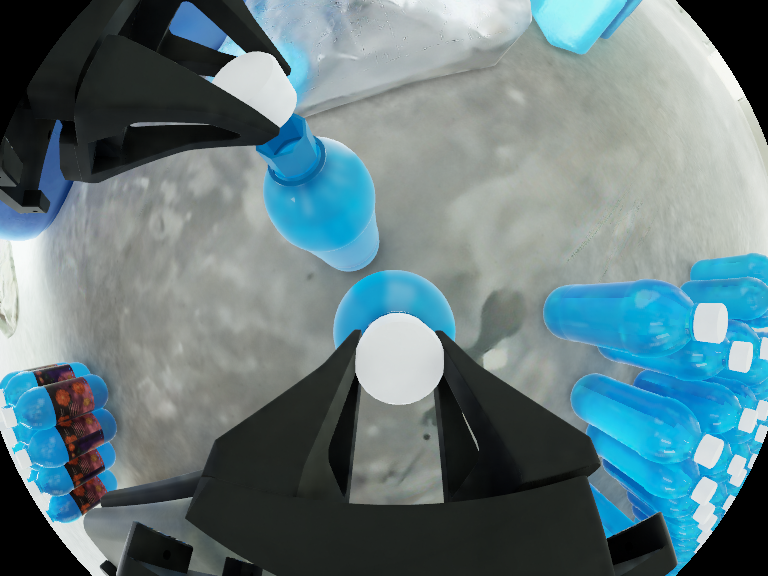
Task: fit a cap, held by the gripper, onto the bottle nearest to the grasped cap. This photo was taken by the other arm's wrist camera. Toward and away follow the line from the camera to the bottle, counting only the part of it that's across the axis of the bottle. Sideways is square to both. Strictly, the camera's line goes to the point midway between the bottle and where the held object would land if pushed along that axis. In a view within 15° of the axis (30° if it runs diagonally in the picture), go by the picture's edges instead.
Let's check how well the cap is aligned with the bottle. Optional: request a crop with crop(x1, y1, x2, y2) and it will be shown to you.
crop(210, 50, 360, 200)
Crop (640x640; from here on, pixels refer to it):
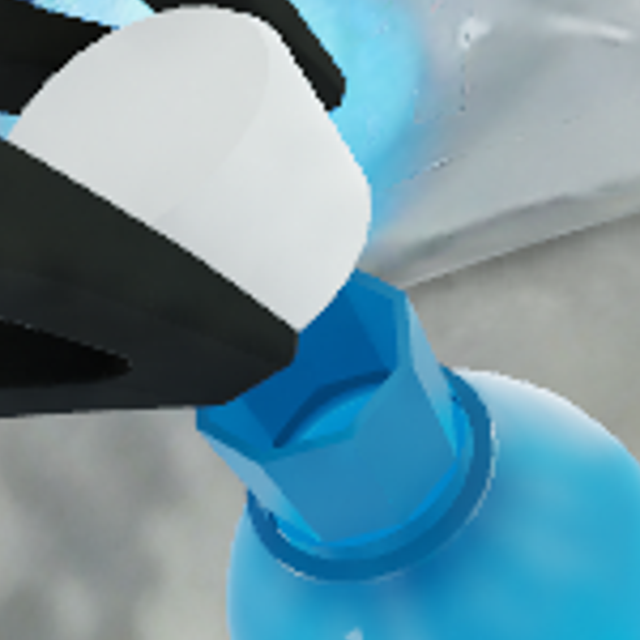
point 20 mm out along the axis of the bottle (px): [230, 247]
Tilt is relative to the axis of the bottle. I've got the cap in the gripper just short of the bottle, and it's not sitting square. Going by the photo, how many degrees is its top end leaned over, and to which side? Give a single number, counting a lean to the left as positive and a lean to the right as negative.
5°
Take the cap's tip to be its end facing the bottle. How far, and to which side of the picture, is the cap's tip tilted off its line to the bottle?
5° to the right
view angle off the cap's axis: 43 degrees
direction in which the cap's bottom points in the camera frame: [0.06, -0.05, 1.00]
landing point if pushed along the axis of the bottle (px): [253, 280]
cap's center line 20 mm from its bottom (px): [144, 145]
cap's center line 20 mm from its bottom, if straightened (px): [158, 129]
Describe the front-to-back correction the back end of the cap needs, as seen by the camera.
Leaning away from the camera
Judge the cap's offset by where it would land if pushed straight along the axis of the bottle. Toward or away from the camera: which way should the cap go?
Toward the camera
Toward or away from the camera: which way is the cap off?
Away from the camera
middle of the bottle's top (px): [300, 357]
